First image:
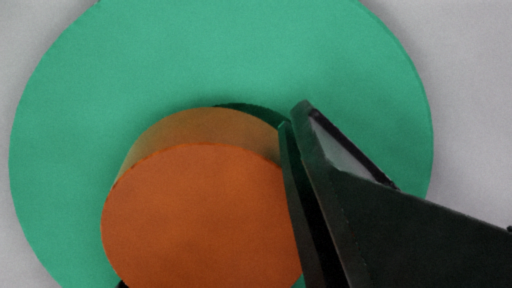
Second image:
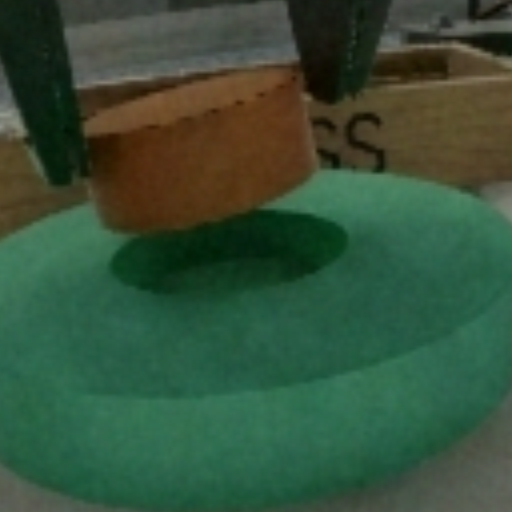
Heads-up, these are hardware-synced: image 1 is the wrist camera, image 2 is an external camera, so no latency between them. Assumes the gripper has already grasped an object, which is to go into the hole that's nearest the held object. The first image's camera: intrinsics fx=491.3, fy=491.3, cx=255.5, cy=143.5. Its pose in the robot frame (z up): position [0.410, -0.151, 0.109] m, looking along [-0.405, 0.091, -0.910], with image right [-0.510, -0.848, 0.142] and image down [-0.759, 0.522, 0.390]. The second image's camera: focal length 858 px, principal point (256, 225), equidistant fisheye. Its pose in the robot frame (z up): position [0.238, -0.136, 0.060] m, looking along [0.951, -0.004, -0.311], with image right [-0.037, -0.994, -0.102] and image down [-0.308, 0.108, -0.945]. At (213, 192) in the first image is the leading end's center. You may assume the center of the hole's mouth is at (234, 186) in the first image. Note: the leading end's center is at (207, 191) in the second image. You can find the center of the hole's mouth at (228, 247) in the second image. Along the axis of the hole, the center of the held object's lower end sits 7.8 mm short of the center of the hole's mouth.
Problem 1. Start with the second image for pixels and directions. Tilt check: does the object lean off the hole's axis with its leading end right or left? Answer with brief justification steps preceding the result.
Leading end at (207, 191)
10 mm back along its center line: (191, 130)
If it were straight, that would be at (200, 129)
The difference has a component of 8.5 px left
At about 6.44 px/mm, that's 8.5 / 6.44 = 1.3 mm
Its rear end leans asin(1.3 / 10) = 7° that way, so its leading end points right
Answer: right

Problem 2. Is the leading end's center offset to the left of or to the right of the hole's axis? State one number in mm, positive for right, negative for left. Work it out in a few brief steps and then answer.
Leading end at (207, 191), hole at (228, 247)
Gap along the axis ≈ 7.8 mm
Pushed straight in, it lands at (213, 238)
Its miss has a component of 13.8 px left
Scale that way ≈ 6.33 px/mm
Offset = 13.8 / 6.33 = 2.2 mm
Answer: -2.2

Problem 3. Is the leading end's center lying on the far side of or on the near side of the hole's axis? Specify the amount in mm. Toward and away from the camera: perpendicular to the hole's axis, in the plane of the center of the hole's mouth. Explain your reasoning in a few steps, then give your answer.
The second image: leading end at (207, 191), hole at (228, 247)
The first image: leading end at (213, 192), hole at (234, 186)
Let g be the gap along the axis, d the offset away from the second image's camera, and s the offset to the right in the second image
s ≈ -2.2 mm
In the second image it looks 9.1 mm out along the axis: 0.94 g + 0.33 d = 9.1
In the first image it looks 0.2 mm out along the axis: 0.48 g - 0.8 d - 0.35 s = 0.2
Solving: g = 7.8 mm, d = 5.4 mm
Answer: far side, 5.4 mm

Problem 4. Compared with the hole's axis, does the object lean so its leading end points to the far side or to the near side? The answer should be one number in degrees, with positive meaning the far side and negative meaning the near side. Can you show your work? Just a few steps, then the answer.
If it were straight, the object would be seen about 75° from end-on
It's seen about 76° from end-on
Its rear end leans 76 - 75 = 1° to the far side, so its leading end points to the near side
Answer: -1

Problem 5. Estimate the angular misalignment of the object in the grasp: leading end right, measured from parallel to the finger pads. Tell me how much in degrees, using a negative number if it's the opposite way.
0
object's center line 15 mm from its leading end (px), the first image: (208, 239)
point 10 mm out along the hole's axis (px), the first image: (239, 210)
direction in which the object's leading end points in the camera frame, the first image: [-0.02, -0.44, 0.90]
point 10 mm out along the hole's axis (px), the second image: (221, 185)
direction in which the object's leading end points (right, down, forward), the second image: [0.23, 0.93, 0.29]
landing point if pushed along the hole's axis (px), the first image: (211, 174)
